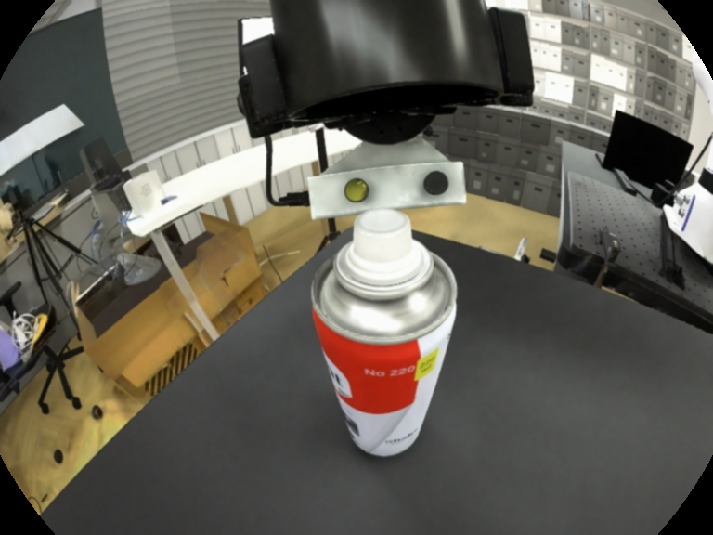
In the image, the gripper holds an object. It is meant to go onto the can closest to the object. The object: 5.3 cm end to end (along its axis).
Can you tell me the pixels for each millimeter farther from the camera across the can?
1.6

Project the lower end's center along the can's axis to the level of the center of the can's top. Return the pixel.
(398, 218)

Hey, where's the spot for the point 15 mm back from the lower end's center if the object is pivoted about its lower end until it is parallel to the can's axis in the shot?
(391, 45)

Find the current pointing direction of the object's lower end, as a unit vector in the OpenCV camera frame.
[0.16, 0.88, 0.45]

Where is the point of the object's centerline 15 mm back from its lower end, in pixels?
(385, 47)

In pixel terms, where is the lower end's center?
(395, 102)

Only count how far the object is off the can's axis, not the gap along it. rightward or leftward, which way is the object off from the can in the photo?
rightward

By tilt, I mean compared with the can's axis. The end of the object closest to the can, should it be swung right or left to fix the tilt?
It should be swung left.

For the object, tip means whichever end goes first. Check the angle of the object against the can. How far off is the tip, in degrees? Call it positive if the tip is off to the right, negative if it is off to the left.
+6°

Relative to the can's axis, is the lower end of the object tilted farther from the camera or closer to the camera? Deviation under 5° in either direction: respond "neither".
Closer

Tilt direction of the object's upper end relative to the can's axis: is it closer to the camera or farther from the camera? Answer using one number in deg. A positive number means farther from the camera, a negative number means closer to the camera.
11

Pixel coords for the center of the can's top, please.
(382, 219)

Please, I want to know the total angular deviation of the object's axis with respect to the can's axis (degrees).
12
